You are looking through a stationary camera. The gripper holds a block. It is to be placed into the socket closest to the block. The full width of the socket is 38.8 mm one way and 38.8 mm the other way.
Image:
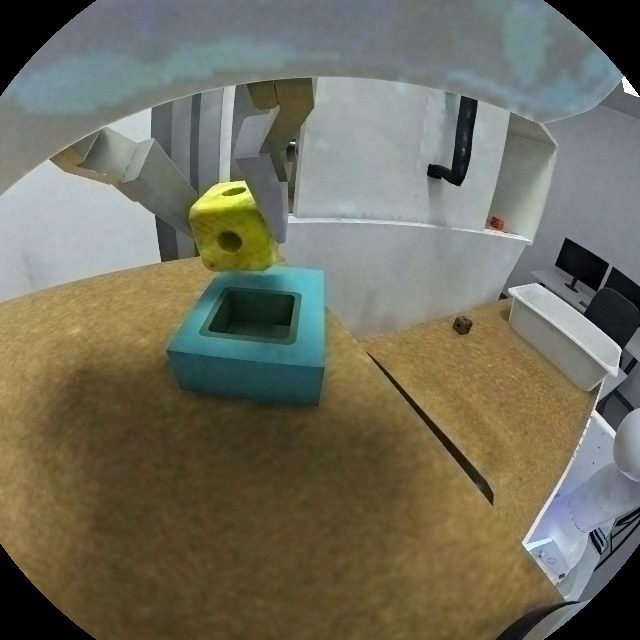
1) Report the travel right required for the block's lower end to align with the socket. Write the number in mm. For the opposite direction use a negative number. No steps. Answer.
3.4
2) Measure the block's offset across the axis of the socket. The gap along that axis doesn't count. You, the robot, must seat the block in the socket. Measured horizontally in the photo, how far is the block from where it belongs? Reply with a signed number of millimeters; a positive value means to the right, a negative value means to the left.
-3.4 mm
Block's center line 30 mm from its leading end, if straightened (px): (246, 199)
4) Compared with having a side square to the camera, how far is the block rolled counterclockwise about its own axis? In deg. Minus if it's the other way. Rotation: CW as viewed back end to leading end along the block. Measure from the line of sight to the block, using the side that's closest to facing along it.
-21
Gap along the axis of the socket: 21.7 mm
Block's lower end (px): (246, 253)
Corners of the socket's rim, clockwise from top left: (229, 290), (295, 295), (288, 339), (206, 331)
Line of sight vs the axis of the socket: 56°
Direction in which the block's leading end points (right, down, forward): [0.01, 0.68, 0.74]
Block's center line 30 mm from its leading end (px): (236, 203)
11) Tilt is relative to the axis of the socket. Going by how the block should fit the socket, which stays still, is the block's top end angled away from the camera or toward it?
The top end is angled 10 degrees toward the camera.
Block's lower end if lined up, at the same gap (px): (253, 273)
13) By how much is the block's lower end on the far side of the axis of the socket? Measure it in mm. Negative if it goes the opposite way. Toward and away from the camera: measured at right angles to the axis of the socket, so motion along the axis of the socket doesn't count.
24.7
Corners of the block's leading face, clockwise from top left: (226, 238), (283, 236), (272, 273), (205, 274)
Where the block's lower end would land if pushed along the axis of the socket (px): (247, 288)
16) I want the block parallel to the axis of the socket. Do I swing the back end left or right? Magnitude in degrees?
Right, 9°
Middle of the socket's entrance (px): (254, 311)
